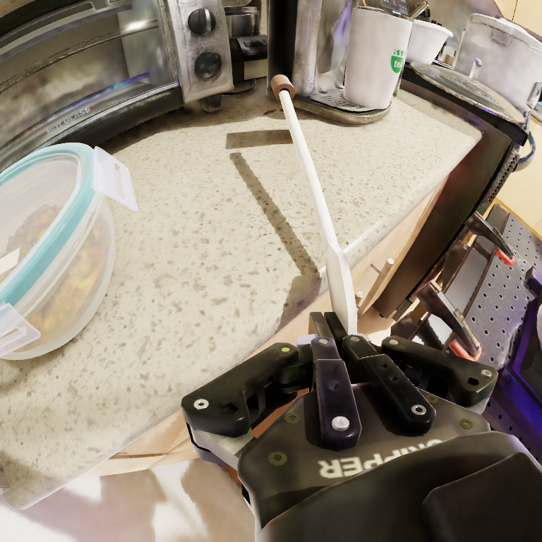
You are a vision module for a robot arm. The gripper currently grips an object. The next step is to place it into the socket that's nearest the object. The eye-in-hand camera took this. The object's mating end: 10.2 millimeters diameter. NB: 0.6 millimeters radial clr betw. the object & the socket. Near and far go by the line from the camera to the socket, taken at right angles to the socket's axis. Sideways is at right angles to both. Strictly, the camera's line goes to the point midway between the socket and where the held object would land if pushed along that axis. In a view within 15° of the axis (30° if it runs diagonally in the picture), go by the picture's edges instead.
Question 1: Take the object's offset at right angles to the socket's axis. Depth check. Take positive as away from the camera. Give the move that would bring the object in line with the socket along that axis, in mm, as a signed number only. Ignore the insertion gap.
+3.3

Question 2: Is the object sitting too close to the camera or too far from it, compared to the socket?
Too close

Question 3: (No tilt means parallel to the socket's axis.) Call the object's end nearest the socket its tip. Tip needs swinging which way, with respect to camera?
Away from the camera.
